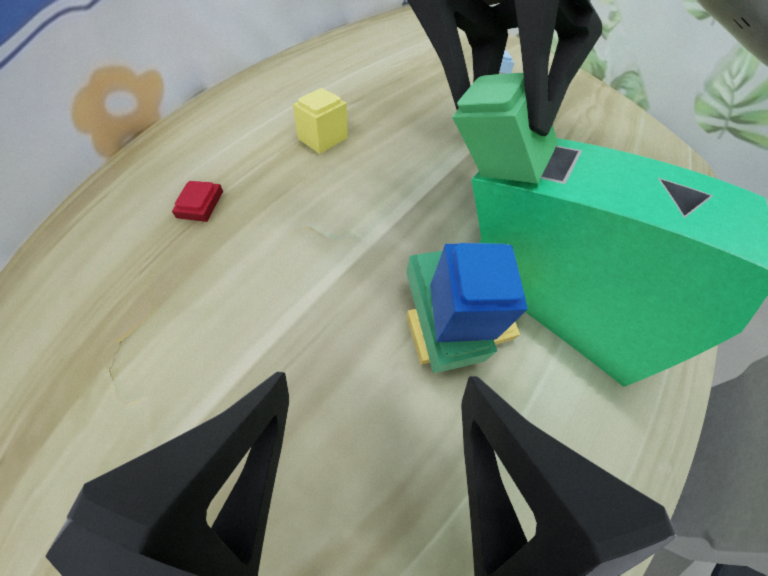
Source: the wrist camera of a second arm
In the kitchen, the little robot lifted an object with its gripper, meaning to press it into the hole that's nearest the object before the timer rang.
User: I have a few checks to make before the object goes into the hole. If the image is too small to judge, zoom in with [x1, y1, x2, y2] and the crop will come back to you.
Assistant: [430, 40, 630, 240]
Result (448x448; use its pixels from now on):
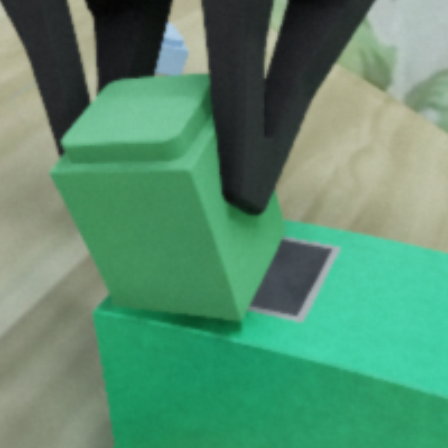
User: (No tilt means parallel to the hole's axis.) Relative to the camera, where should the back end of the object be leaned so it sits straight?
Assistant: Away from the camera
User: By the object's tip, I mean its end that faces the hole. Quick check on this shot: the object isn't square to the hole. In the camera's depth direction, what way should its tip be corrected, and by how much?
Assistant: Toward the camera, 8°
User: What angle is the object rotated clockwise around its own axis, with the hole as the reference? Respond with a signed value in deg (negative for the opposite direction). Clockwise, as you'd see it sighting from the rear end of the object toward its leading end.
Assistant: 2
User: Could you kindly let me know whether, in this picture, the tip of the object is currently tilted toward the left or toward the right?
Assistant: The tip is tilted toward the right.
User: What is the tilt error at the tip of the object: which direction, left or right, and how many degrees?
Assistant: Right, 11°
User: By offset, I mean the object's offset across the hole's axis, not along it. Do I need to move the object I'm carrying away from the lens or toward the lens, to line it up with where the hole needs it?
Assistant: I need to move it away from the lens.
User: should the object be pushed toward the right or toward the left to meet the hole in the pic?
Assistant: toward the right
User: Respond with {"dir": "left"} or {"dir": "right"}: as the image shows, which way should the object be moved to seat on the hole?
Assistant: {"dir": "right"}
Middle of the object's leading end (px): [202, 268]
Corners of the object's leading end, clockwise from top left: [168, 223], [287, 231], [242, 324], [115, 308]
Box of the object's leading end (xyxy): [115, 223, 287, 324]
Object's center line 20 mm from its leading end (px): [176, 198]
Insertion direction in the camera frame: [0.30, 0.64, 0.71]
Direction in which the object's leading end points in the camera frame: [0.51, 0.51, 0.69]
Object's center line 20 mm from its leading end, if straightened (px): [194, 189]
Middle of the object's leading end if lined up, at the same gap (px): [249, 249]
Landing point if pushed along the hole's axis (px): [204, 287]
